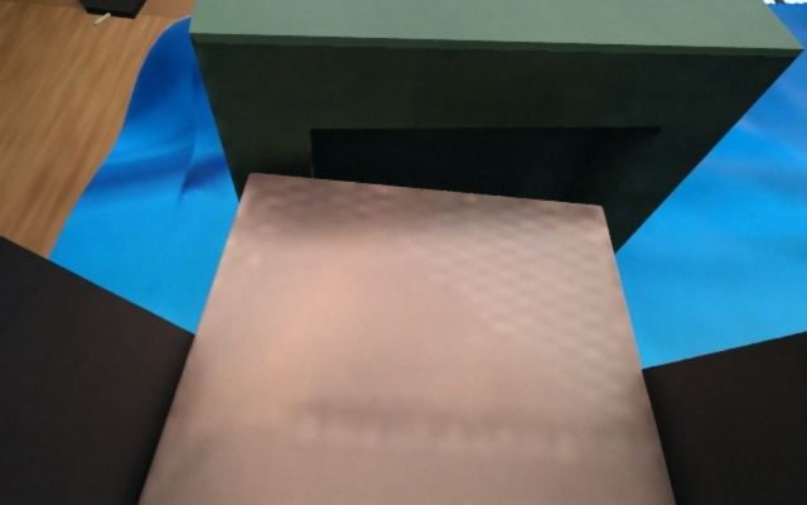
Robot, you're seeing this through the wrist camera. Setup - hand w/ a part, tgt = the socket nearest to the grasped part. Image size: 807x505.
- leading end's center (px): (410,283)
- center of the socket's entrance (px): (456,234)
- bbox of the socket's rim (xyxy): [307, 126, 663, 305]
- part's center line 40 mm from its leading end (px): (399,491)
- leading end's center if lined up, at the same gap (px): (463,265)
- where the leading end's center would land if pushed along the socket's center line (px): (406,253)
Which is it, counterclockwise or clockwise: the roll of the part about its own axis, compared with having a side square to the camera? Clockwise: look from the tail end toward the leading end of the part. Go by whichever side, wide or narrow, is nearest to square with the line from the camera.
clockwise
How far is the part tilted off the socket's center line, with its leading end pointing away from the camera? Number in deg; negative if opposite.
+6
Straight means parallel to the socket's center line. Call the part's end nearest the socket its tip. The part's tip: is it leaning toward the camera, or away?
away
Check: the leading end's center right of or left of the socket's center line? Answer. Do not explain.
left
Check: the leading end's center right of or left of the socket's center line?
left
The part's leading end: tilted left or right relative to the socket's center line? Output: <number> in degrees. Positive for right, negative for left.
+9
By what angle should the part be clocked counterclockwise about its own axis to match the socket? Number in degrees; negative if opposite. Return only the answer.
-1
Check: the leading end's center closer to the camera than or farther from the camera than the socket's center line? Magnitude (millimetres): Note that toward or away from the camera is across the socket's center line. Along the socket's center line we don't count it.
farther, 4.1 mm
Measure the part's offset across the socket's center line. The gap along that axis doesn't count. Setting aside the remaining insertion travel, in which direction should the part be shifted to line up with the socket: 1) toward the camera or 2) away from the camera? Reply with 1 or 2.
1
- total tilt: 11°
